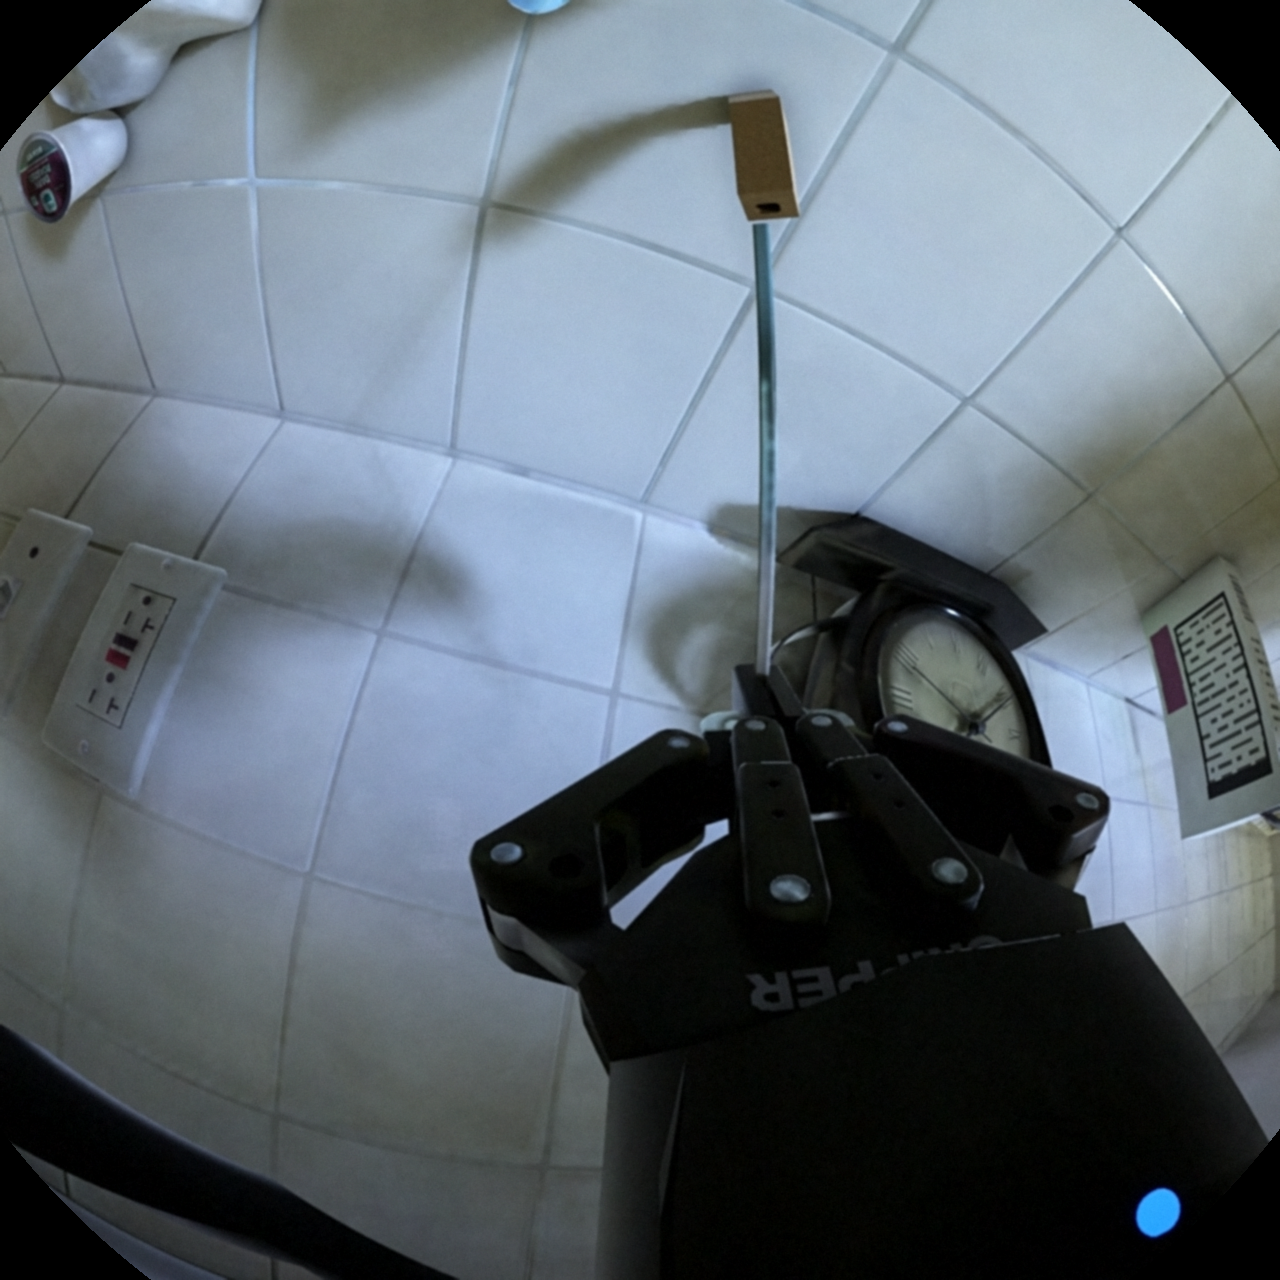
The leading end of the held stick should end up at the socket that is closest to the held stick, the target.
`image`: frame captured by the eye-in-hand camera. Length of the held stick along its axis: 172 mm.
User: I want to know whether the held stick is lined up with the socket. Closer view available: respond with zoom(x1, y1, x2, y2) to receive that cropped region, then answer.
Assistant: zoom(670, 170, 850, 350)
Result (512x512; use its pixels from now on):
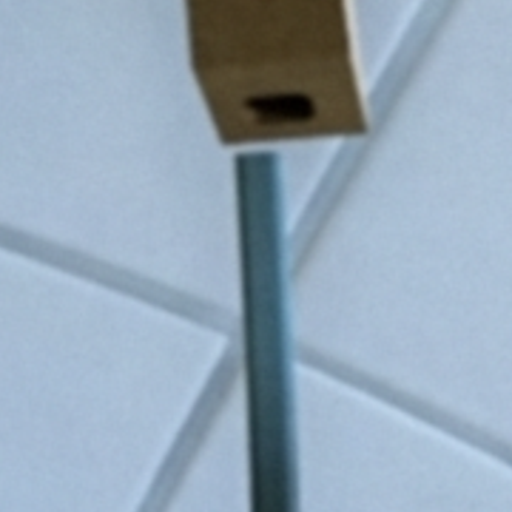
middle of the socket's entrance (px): (278, 109)
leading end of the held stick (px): (258, 156)
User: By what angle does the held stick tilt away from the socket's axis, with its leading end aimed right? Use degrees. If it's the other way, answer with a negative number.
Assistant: 1.0
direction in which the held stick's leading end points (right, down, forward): [-0.03, -0.93, -0.35]
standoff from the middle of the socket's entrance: 7.0 mm
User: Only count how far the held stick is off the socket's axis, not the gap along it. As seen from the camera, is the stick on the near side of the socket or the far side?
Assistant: near
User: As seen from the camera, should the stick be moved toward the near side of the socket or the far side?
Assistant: far
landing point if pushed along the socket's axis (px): (253, 99)
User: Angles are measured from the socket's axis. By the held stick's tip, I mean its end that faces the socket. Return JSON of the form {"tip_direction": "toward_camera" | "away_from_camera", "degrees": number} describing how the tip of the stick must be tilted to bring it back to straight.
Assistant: {"tip_direction": "away_from_camera", "degrees": 12.2}
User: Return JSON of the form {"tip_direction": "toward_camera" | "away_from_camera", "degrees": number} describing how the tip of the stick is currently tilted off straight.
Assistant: {"tip_direction": "toward_camera", "degrees": 12.2}
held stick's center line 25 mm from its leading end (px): (271, 402)
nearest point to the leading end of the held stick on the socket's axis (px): (283, 166)
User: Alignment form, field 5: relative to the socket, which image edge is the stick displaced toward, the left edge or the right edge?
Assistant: Left edge
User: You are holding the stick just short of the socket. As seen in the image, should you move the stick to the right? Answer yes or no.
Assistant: Yes
